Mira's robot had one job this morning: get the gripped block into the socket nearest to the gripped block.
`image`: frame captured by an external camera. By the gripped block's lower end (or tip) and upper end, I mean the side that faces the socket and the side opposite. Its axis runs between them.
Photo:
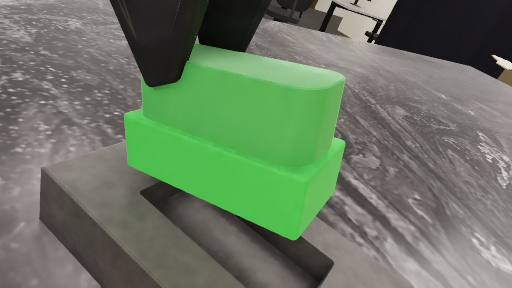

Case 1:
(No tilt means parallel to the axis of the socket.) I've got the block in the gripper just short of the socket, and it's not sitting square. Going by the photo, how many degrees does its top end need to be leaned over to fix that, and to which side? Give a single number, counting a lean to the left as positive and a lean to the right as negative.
-15°
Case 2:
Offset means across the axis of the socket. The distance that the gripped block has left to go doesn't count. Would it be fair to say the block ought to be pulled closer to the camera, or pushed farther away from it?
pulled
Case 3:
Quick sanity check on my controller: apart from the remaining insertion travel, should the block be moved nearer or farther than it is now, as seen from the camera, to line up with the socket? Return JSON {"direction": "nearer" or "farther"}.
{"direction": "nearer"}
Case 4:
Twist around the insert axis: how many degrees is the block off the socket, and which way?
2°, counterclockwise
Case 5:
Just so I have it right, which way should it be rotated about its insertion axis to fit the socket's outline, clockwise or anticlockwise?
Clockwise
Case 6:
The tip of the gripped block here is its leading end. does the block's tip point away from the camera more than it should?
no
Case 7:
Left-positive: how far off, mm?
9.8 mm
